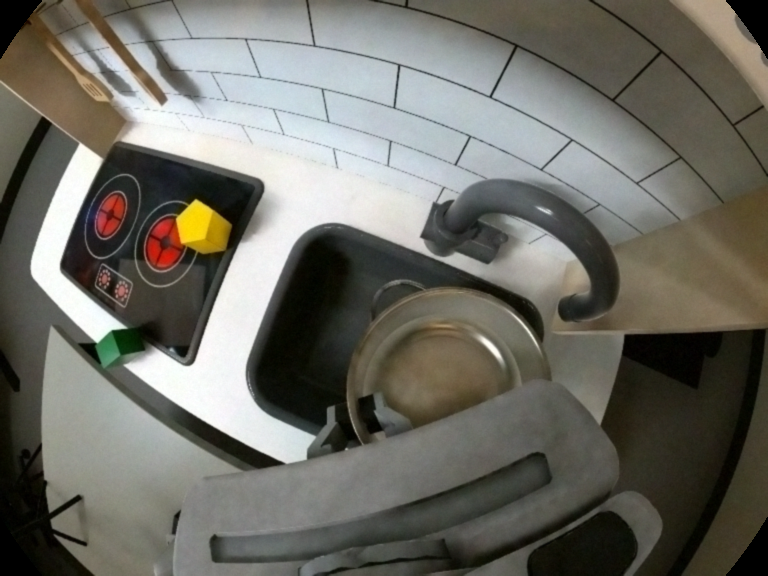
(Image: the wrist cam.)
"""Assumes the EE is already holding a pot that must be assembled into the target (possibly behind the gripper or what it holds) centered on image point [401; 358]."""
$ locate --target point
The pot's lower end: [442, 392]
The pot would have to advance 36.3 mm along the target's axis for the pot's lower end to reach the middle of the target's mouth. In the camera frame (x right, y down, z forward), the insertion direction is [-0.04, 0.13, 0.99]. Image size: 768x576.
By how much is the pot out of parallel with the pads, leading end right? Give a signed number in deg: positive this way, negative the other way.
-2
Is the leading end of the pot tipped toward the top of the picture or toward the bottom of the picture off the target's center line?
Down
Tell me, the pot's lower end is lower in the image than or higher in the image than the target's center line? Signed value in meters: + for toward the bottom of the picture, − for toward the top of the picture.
0.0227
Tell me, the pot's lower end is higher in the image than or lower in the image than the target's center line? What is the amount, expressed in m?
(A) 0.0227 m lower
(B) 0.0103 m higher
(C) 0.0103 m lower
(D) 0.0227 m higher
A
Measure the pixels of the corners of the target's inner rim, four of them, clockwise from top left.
[314, 219], [545, 312], [481, 479], [244, 394]
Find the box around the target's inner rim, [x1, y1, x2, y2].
[244, 219, 545, 479]
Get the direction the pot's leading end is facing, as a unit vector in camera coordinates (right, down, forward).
[0.05, 0.39, 0.92]
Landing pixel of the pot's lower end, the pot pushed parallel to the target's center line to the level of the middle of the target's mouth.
[433, 384]
